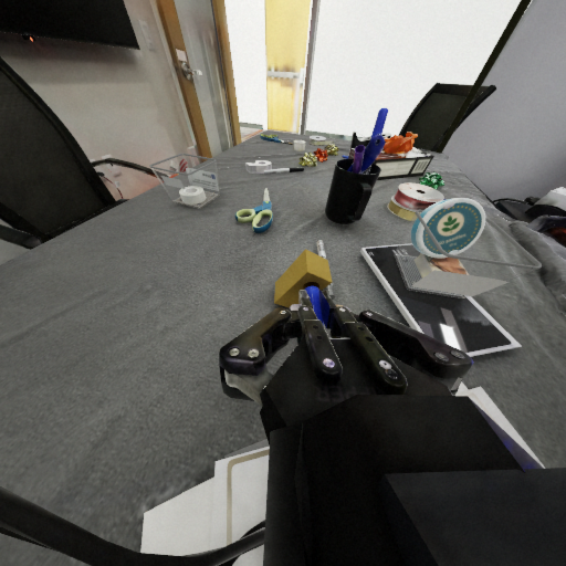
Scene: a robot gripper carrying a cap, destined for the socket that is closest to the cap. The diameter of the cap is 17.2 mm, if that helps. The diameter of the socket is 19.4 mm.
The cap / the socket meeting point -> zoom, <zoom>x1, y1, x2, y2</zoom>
<zoom>240, 250, 360, 370</zoom>
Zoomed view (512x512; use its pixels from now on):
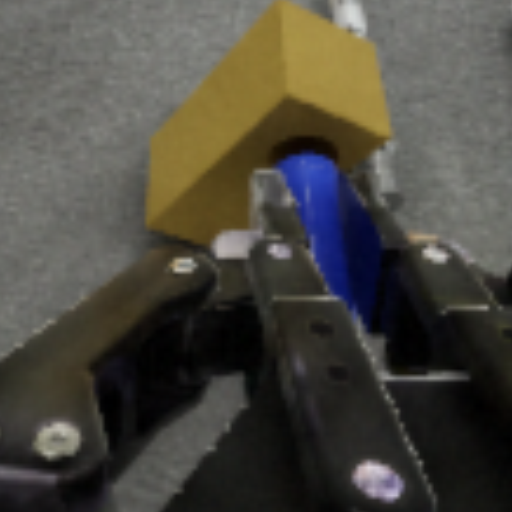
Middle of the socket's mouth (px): (302, 158)
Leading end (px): (303, 172)
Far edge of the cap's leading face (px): (305, 190)
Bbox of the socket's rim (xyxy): [266, 135, 338, 178]
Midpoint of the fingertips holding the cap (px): (309, 209)
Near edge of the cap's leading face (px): (301, 152)
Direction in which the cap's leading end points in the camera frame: [0.01, -0.78, 0.63]
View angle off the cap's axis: 54°
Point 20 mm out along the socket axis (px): (309, 221)
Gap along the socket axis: 6 mm
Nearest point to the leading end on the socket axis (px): (304, 176)
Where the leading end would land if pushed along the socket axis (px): (301, 153)
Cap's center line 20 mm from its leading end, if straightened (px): (310, 238)

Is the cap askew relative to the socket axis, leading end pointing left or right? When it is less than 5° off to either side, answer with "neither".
neither

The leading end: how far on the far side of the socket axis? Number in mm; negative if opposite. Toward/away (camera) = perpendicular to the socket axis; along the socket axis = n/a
-2
